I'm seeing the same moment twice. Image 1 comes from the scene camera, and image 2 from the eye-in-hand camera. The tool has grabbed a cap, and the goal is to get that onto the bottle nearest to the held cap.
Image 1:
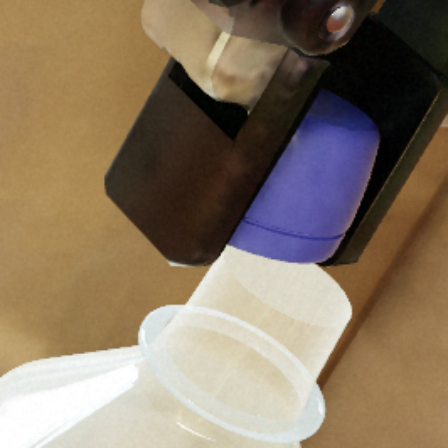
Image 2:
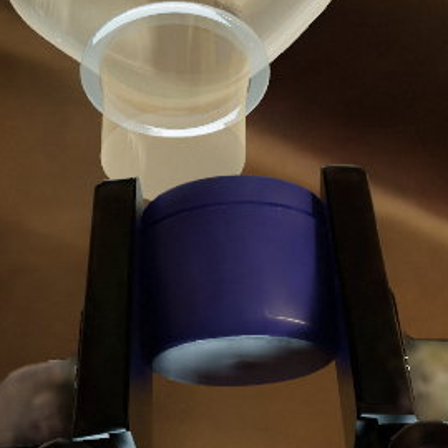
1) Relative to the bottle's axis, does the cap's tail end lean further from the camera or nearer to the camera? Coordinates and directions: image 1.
further
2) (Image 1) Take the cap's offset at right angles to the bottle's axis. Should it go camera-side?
No.
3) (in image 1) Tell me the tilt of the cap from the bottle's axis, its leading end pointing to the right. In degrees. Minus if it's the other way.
9
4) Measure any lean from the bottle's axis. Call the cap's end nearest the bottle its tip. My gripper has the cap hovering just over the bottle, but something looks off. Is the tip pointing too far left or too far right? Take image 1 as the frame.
Too far right.
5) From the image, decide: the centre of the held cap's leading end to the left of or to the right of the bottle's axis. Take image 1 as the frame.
left
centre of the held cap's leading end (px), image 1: [245, 222]
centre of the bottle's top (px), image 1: [288, 280]
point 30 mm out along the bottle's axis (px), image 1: [381, 127]
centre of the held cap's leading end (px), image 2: [233, 215]
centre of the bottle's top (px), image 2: [173, 159]
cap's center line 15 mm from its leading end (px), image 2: [238, 313]
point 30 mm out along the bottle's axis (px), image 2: [170, 345]
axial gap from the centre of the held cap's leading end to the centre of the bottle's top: 6.4 mm
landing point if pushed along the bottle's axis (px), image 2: [231, 181]
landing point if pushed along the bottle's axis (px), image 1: [226, 255]
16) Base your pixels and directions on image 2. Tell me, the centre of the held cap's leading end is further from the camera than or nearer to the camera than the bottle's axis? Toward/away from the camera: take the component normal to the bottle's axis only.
further
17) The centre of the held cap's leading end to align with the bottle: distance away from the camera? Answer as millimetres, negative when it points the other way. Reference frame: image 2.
-6.0
